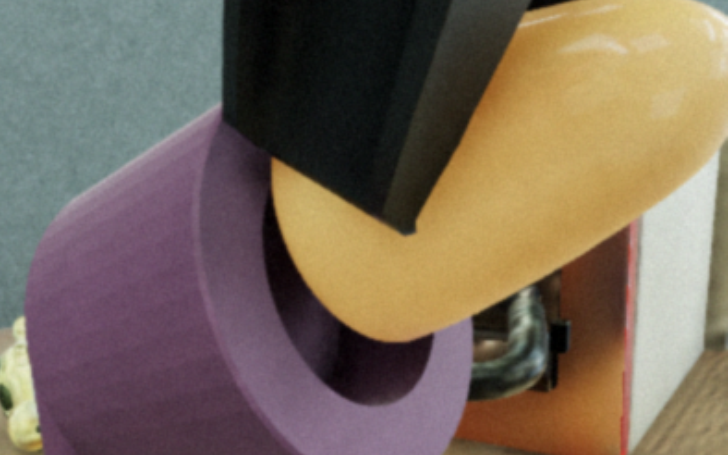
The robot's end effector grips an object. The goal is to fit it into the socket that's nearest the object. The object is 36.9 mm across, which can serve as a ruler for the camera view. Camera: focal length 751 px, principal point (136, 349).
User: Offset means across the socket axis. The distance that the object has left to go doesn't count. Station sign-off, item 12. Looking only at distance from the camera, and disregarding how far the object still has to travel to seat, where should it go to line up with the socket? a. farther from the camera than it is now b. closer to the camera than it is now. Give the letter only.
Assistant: b

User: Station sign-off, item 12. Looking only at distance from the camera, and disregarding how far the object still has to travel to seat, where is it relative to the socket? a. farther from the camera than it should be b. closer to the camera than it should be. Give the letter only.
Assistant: a

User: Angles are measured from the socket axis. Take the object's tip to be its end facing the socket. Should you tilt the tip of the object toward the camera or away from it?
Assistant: toward

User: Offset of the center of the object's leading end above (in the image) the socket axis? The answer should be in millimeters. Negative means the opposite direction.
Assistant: 7.2

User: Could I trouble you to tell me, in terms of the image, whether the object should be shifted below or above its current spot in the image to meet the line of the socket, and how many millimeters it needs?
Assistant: Below, 7.2 mm
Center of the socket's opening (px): (357, 273)
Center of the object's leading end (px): (361, 217)
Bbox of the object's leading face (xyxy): [264, 97, 444, 342]
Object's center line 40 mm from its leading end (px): (682, 72)
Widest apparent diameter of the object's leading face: 258 px
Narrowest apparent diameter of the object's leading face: 162 px
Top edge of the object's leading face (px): (315, 97)
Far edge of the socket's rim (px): (422, 246)
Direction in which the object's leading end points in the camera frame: [-0.53, 0.21, 0.82]
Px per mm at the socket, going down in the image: 7.1
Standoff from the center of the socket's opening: 1.8 mm
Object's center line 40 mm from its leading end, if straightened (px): (696, 83)
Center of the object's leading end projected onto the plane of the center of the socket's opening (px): (351, 221)
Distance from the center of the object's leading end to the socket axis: 7.8 mm
